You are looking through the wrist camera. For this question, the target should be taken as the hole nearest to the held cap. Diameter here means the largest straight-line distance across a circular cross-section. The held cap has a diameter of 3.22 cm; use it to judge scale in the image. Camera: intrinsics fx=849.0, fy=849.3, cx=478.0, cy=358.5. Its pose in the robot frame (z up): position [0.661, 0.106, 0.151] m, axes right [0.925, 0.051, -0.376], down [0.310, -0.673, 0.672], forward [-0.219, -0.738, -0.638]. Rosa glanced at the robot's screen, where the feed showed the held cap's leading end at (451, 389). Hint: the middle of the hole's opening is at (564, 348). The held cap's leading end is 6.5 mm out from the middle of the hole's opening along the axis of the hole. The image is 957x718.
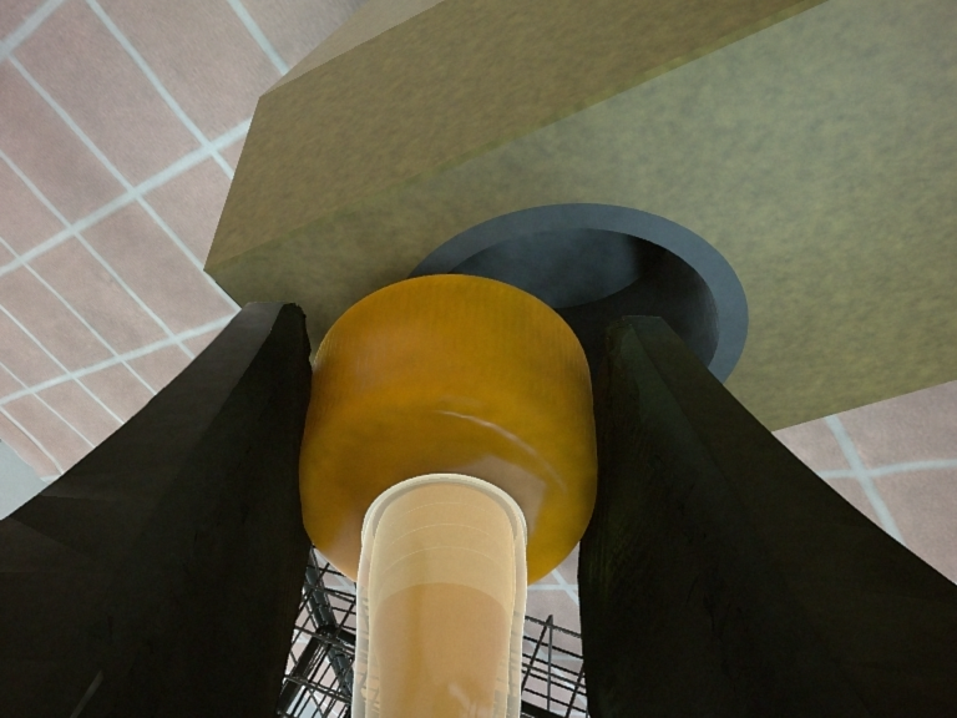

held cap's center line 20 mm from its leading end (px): (444, 512)
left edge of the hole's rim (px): (412, 353)
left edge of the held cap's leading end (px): (315, 393)
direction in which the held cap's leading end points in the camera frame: [0.01, -0.58, 0.82]
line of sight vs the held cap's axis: 37 degrees
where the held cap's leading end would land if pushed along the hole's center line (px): (452, 348)
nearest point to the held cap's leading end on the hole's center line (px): (568, 388)
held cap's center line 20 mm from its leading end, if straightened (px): (448, 539)

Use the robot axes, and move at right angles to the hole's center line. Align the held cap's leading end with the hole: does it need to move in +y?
yes

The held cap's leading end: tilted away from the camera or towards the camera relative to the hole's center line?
away

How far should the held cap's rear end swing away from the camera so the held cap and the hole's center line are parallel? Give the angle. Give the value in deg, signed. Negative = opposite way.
13

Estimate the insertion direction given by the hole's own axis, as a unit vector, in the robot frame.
[-0.38, 0.00, -0.93]

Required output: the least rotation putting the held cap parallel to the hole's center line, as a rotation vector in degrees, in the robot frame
[12, 1, -5]
